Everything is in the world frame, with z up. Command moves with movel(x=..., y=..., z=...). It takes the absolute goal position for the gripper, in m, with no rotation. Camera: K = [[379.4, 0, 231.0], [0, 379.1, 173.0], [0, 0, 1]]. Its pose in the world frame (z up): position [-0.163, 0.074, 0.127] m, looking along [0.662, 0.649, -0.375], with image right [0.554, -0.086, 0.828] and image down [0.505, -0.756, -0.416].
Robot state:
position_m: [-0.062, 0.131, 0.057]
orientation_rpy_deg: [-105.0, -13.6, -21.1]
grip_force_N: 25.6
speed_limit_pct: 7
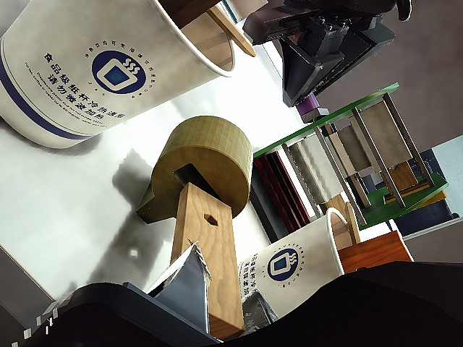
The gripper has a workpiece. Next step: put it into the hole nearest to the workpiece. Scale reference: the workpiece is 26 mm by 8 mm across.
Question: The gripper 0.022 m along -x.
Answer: movel(x=-0.084, y=0.131, z=0.057)
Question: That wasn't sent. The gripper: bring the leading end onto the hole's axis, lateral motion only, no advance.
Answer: movel(x=-0.068, y=0.133, z=0.057)
